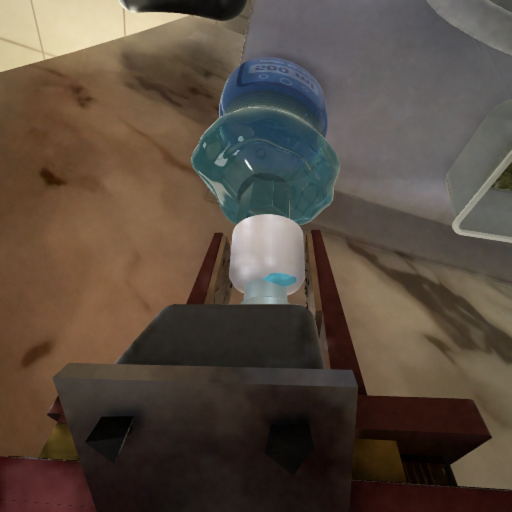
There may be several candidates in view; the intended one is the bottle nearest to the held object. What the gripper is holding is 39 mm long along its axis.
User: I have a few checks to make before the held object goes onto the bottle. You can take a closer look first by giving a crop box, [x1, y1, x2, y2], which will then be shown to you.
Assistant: [160, 150, 330, 320]
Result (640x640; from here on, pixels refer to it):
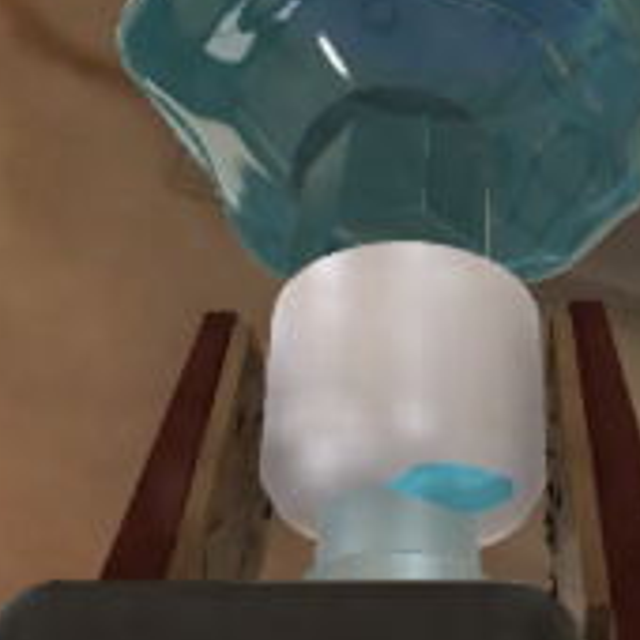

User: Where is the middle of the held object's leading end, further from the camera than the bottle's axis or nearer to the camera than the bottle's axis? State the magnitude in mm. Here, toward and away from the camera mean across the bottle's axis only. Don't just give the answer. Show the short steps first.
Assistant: Leading end at [405, 328], bottle at [390, 288]
Gap along the axis ≈ 7.5 mm
Pushed straight on, it lands at [408, 288]
Its miss has a component of 1.1 px nearer to the camera
Scale that way ≈ 6.41 px/mm
Offset = 1.1 / 6.41 = 0.2 mm
Answer: 0.2 mm nearer

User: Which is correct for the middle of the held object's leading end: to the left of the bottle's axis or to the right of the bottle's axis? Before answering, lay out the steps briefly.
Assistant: Leading end at [405, 328], bottle at [390, 288]
Gap along the axis ≈ 7.5 mm
Pushed straight on, it lands at [408, 288]
Its miss has a component of 17.5 px to the right
Scale that way ≈ 8.17 px/mm
Offset = 17.5 / 8.17 = 2.1 mm
Answer: right

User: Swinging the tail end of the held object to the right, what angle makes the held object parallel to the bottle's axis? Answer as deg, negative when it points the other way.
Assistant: -3

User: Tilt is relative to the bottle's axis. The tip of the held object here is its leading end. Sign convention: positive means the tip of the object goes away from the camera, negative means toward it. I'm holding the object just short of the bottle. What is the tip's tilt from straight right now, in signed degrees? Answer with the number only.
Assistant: -13

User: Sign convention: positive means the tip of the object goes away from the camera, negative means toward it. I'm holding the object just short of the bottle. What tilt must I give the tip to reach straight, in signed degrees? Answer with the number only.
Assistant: 13
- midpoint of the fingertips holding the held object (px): [405, 392]
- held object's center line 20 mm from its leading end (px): [402, 480]
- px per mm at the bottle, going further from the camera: 6.4
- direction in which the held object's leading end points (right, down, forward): [0.04, -0.85, 0.53]
